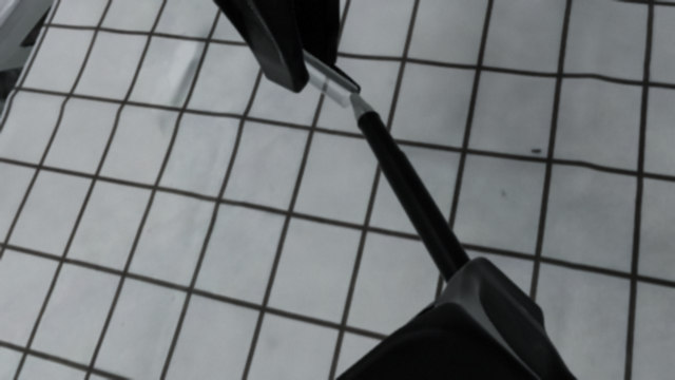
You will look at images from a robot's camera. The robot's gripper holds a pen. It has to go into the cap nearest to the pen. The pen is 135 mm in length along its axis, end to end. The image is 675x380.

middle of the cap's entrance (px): (349, 97)
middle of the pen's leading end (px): (353, 96)
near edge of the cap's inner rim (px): (345, 94)
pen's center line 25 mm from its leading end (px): (378, 138)
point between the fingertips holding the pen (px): (484, 311)
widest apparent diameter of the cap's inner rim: 24 px
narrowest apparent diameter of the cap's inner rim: 11 px
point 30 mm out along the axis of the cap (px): (409, 140)
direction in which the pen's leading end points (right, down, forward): [-0.32, -0.69, 0.64]
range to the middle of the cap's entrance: 19.5 cm
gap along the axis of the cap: 4 mm
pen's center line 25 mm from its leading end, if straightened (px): (405, 132)
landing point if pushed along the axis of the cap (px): (345, 90)
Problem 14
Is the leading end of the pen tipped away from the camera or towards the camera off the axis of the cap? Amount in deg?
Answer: 24 degrees away
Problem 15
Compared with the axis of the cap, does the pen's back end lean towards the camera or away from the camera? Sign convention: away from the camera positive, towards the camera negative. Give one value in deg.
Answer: -24
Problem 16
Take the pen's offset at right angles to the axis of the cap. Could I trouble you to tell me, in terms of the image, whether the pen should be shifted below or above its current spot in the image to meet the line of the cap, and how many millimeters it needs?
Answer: Below, 1 mm
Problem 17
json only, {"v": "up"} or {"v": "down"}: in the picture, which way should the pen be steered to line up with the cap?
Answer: {"v": "down"}
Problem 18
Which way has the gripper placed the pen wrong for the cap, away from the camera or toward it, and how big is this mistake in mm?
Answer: Toward the camera, 6 mm.
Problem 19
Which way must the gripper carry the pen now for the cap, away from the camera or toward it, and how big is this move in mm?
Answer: Away from the camera, 6 mm.
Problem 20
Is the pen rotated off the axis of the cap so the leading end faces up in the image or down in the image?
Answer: up
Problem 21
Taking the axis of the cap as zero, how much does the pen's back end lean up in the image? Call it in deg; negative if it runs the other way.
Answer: -16
